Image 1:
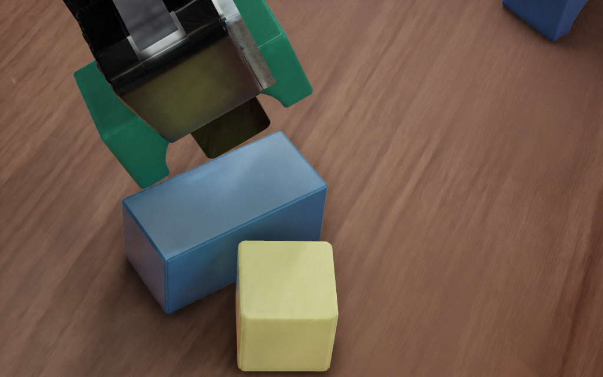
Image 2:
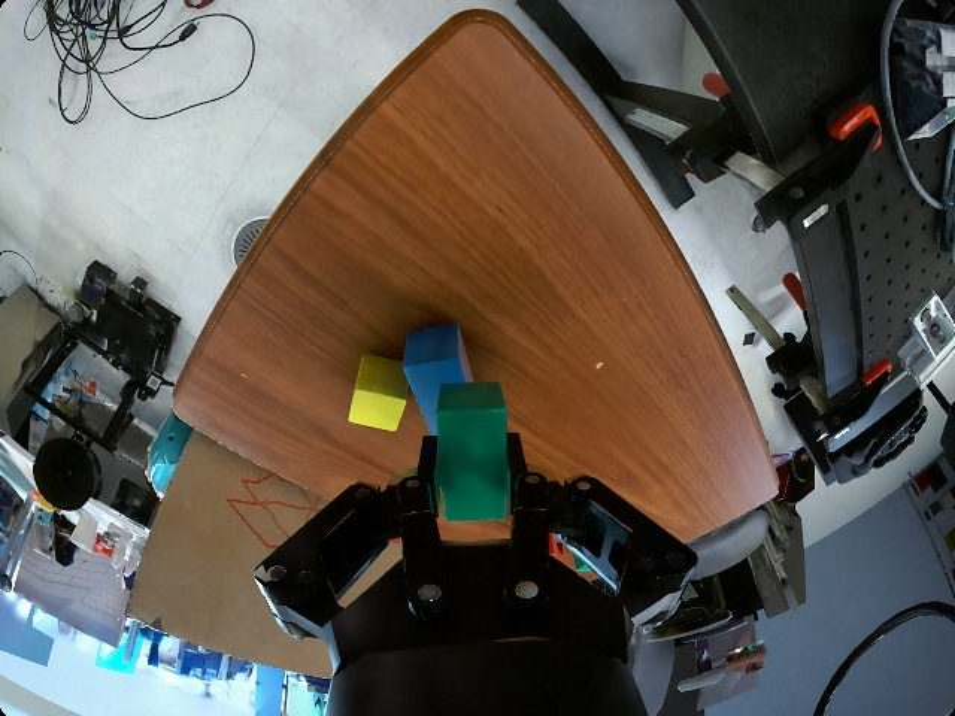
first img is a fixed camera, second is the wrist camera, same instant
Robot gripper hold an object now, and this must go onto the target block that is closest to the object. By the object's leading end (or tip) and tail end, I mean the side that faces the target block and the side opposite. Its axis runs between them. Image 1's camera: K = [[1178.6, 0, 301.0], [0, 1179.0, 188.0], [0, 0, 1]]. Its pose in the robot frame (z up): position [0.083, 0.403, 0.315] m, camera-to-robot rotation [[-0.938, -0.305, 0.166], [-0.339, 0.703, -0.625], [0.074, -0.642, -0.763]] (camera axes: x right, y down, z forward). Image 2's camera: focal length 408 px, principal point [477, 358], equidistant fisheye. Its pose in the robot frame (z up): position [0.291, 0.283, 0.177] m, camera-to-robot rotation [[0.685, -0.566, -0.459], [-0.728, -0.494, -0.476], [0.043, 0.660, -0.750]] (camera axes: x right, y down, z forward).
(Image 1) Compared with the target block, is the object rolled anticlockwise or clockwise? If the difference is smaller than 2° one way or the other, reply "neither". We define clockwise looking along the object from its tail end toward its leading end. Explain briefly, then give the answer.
Across its leading end, its midline runs from [127, 158] to [296, 62]
Matched to the target block, that would run from [133, 169] to [288, 51]
So it's rolled about 10° clockwise
Answer: clockwise
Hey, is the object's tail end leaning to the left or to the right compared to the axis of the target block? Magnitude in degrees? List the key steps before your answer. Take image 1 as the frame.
Leading end at [211, 110]
10 mm back along its center line: [200, 92]
If it were straight, that would be at [212, 87]
The difference has a component of 11.8 px to the left
At about 3.35 px/mm, that's 11.8 / 3.35 = 3.5 mm
Its tail end leans asin(3.5 / 10) = 20° that way, so its leading end points to the right
Answer: 20° left
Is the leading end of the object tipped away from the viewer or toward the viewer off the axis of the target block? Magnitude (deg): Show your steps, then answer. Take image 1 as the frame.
Leading end at [211, 110]
10 mm back along its center line: [200, 92]
If it were straight, that would be at [212, 87]
The difference has a component of 3.6 px toward the viewer
At about 2.38 px/mm, that's 3.6 / 2.38 = 1.5 mm
Its tail end leans asin(1.5 / 10) = 9° that way, so its leading end points away from the viewer
Answer: 9° away
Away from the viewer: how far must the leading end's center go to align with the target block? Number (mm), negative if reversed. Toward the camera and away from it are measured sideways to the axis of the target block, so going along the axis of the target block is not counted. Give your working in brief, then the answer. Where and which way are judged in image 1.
Image 1: leading end at [211, 110], target block at [226, 192]
Image 2: leading end at [471, 437], target block at [444, 403]
Let g be the gap along the axis, d the offset away from image 1's camera, and s the offset to the right in image 1
s ≈ -5.3 mm
In image 1 it looks 24.9 mm out along the axis: 0.64 g + 0.77 d + 0.01 s = 24.9
In image 2 it looks 13.8 mm across the axis (right is positive): 0.95 d - 0.31 s = 13.8
Solving: g = 23.6 mm, d = 12.8 mm
Answer: -12.8
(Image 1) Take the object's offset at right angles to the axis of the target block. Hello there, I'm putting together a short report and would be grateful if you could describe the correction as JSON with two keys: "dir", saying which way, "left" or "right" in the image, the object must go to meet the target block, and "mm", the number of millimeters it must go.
{"dir": "right", "mm": 5.3}
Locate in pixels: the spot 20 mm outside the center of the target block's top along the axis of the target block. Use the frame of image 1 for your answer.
[227, 149]
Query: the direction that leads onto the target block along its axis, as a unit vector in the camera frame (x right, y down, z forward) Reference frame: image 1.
[-0.07, 0.64, 0.76]
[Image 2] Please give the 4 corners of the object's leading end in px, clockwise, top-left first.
[438, 382], [500, 380], [500, 484], [446, 486]
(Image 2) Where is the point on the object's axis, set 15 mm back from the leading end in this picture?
[472, 453]
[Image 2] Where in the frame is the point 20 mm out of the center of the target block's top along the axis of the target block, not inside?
[443, 432]
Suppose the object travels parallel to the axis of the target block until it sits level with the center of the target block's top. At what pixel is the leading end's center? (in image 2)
[470, 402]
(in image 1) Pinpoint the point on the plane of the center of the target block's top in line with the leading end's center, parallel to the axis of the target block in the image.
[210, 161]
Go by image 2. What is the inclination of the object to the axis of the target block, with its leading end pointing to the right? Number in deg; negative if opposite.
+1
